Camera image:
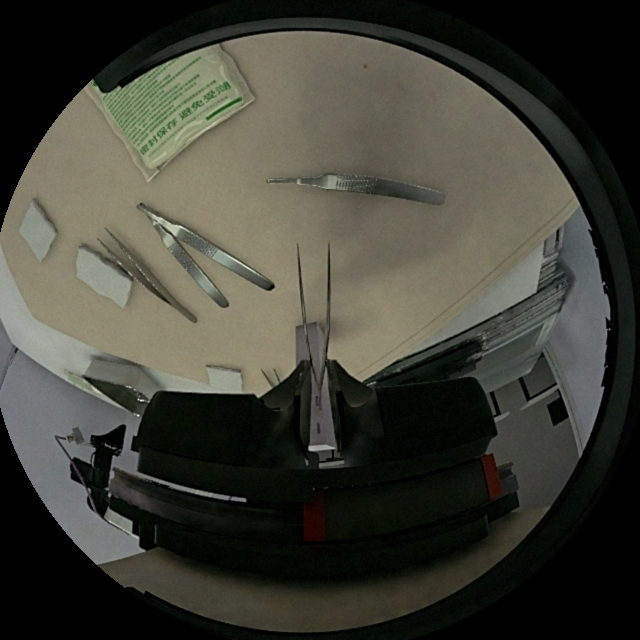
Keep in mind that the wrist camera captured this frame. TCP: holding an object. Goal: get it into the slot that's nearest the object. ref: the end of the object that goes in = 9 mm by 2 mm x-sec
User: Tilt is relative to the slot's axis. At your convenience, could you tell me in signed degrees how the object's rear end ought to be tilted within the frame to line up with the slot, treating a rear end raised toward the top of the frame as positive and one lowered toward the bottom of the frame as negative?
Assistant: -10.5°
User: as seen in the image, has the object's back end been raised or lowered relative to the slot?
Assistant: it's been raised.
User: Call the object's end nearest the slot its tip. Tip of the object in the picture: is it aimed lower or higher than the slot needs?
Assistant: lower
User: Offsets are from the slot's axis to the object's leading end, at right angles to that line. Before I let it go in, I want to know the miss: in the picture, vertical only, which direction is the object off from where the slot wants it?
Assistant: Down
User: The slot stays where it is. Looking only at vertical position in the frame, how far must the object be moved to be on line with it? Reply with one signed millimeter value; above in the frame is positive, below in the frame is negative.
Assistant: +6.6 mm
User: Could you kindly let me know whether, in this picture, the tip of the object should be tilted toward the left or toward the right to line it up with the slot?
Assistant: The tip should be tilted toward the right.
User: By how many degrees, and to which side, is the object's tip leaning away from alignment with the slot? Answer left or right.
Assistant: 14.8 degrees, left
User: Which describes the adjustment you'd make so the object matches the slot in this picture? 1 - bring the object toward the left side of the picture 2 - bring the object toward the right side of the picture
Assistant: 1
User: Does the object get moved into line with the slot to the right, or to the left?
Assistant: left
